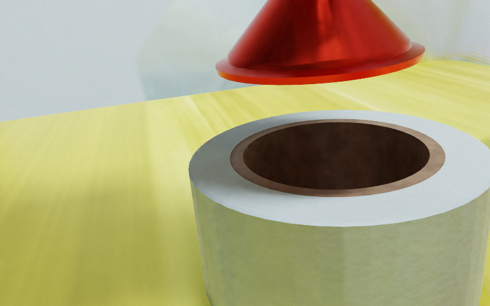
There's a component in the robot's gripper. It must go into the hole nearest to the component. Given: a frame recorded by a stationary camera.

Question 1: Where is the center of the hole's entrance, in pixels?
(332, 149)
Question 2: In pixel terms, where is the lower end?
(316, 60)
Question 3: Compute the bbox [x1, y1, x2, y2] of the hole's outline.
[243, 122, 429, 189]
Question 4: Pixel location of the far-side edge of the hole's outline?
(330, 122)
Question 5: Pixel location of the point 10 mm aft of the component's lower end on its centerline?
(314, 28)
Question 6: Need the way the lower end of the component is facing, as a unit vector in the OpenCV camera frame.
[0.11, 0.92, 0.37]
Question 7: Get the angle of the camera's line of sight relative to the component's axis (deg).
79
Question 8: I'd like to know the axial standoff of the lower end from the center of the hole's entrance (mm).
34.1
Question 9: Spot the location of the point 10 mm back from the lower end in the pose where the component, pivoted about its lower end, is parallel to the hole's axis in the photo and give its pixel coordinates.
(315, 28)
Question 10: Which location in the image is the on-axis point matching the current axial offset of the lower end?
(331, 55)
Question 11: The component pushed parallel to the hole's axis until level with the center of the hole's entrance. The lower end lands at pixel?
(318, 158)
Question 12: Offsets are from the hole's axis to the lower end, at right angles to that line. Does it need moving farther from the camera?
Yes.
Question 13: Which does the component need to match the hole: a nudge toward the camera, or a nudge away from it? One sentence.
It needs a nudge away from the camera.
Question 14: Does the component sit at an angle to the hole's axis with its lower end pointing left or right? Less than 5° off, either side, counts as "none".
none
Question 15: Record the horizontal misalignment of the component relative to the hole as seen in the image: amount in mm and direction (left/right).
4.9 mm left
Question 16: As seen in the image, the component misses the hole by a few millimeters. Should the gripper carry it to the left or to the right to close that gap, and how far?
To the right, 4.9 mm
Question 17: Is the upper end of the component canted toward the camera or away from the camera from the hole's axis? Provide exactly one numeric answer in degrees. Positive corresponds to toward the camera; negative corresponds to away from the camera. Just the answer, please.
+1
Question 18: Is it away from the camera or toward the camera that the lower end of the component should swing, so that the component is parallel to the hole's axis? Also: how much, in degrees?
1° toward
